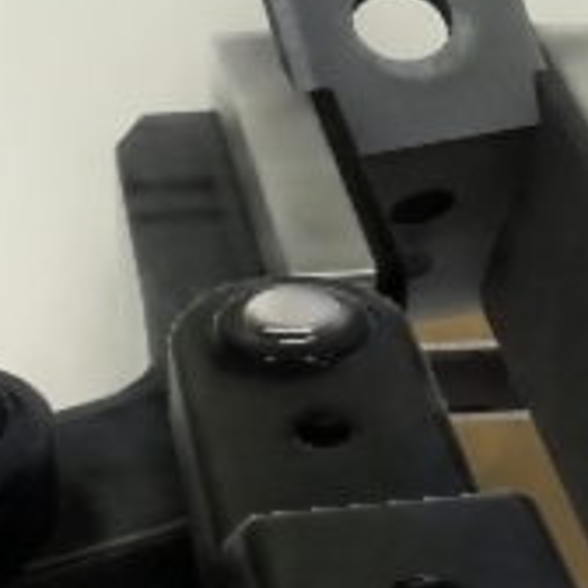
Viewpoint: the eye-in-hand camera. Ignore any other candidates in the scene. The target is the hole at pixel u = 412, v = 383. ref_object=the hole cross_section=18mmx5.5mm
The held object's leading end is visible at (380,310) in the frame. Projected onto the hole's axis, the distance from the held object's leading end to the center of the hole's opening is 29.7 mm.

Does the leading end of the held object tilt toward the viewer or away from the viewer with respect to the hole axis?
toward

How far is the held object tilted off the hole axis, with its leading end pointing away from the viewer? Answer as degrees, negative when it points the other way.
-6

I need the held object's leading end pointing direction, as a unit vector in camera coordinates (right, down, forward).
[-0.01, 0.48, 0.88]

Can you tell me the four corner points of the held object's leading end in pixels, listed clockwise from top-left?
(266,310), (480,271), (493,309), (277,350)

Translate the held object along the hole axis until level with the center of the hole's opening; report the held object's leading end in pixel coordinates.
(343,435)

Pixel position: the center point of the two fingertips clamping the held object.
(389,153)

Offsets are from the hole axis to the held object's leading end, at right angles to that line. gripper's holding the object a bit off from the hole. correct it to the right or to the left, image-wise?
to the right

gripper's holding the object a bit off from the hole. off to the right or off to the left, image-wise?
to the left

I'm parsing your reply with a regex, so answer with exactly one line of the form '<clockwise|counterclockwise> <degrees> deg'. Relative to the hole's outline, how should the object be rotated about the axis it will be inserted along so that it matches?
clockwise 9 deg

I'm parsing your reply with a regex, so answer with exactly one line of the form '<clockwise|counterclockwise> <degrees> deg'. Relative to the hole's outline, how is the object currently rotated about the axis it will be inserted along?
counterclockwise 9 deg

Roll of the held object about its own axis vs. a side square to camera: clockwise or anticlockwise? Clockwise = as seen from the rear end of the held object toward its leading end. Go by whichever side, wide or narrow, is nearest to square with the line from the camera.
anticlockwise

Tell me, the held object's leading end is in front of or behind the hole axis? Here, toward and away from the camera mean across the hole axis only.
in front

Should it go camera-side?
No.

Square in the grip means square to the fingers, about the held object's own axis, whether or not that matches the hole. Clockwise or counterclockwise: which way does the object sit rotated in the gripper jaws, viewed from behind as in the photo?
Counterclockwise

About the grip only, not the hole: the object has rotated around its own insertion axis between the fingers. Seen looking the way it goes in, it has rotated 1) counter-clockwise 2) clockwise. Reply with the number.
1
